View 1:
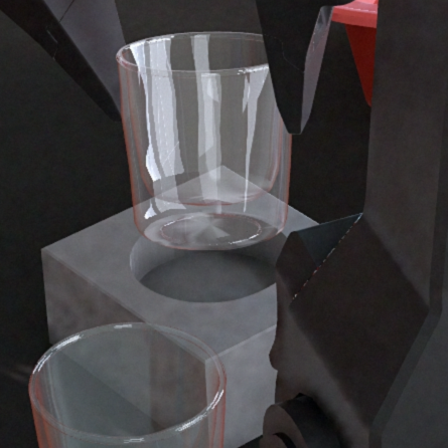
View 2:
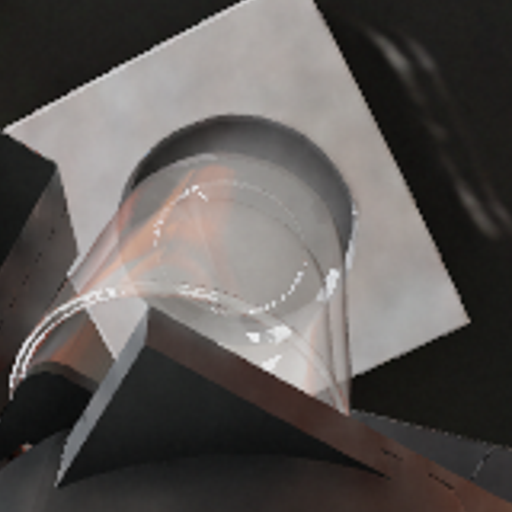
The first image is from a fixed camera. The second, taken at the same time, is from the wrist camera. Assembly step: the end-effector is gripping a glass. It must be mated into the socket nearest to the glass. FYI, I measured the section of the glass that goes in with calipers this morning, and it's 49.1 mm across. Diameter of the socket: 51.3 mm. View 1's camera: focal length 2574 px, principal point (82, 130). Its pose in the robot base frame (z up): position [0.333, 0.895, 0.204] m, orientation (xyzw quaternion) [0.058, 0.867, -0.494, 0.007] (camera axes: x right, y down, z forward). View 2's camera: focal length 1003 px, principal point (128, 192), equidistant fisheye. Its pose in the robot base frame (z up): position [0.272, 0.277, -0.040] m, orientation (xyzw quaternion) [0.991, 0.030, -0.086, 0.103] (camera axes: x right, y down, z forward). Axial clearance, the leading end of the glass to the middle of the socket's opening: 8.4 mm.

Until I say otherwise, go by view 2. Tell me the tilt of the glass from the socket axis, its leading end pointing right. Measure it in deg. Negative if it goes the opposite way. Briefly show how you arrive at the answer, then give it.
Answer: Leading end at (229, 248)
20 mm back along its center line: (214, 301)
If it were straight, that would be at (221, 275)
The difference has a component of 6.8 px left
At about 5.34 px/mm, that's 6.8 / 5.34 = 1.3 mm
Its tail end leans asin(1.3 / 20) = 4° that way, so its leading end points right
Answer: 4

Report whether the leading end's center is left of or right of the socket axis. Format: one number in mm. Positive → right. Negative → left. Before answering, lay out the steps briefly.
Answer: Leading end at (229, 248), socket at (236, 232)
Gap along the axis ≈ 8.4 mm
Pushed straight in, it lands at (233, 238)
Its miss has a component of 3.0 px left
Scale that way ≈ 4.69 px/mm
Offset = 3.0 / 4.69 = 0.6 mm
Answer: -0.6

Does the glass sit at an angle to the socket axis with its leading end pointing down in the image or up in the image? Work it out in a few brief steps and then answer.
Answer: Leading end at (229, 248)
20 mm back along its center line: (214, 301)
If it were straight, that would be at (221, 275)
The difference has a component of 28.0 px down in the image
At about 5.12 px/mm, that's 28.0 / 5.12 = 5.5 mm
Its tail end leans asin(5.5 / 20) = 16° that way, so its leading end points up in the image
Answer: Up

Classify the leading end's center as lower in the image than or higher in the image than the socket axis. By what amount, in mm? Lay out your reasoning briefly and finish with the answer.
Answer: Leading end at (229, 248), socket at (236, 232)
Gap along the axis ≈ 8.4 mm
Pushed straight in, it lands at (233, 238)
Its miss has a component of 5.5 px down in the image
Scale that way ≈ 4.57 px/mm
Offset = 5.5 / 4.57 = 1.2 mm
Answer: Lower, 1.2 mm
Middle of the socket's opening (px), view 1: (210, 256)
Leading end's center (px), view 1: (211, 232)
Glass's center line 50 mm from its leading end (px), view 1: (206, 76)
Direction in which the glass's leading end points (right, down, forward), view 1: [0.04, 0.97, 0.25]
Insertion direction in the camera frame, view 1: [0.07, 0.86, 0.51]
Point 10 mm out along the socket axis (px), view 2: (232, 244)
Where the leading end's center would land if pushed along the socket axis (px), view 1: (212, 254)
